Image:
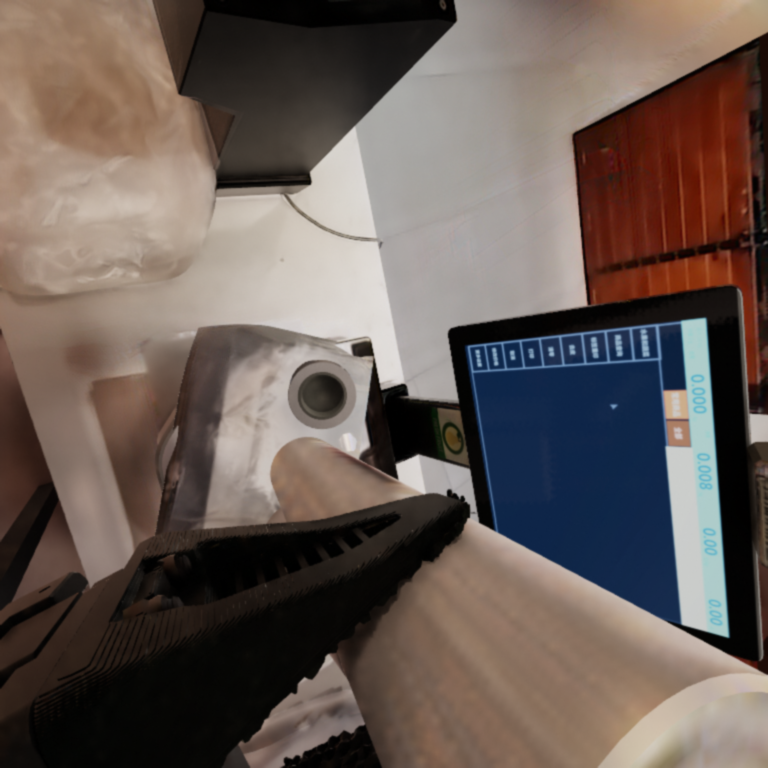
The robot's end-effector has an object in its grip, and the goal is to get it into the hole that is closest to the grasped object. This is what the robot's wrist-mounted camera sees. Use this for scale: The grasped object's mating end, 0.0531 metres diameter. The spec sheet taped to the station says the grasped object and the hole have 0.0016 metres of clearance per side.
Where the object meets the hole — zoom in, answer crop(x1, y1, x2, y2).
crop(70, 270, 430, 630)
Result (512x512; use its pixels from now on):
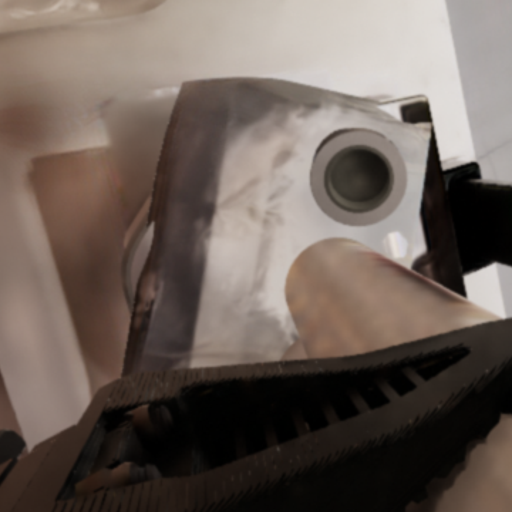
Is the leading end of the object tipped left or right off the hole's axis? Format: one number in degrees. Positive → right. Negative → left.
-11
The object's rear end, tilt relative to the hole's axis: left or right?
Right
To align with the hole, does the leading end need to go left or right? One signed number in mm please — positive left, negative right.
-14
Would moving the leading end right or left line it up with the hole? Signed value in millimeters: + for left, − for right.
-14
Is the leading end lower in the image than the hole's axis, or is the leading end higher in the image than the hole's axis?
Lower
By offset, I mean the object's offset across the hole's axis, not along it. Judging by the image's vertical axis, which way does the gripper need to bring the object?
Up
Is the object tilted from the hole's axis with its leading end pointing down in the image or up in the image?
Down
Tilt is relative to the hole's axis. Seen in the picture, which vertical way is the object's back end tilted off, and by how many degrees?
Up, 8°
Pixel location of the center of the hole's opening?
(359, 179)
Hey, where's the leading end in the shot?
(334, 285)
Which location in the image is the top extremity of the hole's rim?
(358, 148)
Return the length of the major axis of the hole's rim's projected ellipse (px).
62
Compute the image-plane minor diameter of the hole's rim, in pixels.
60
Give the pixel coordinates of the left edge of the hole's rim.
(327, 179)
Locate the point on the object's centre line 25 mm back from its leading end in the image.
(342, 293)
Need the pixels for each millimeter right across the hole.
1.1
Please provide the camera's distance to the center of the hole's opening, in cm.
55.6 cm
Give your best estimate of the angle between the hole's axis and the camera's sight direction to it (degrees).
9
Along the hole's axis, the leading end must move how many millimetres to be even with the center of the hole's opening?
Can't tell exactly from nearly end-on: about 218 to 275 mm. A side view would help.
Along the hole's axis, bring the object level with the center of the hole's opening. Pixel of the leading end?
(344, 203)
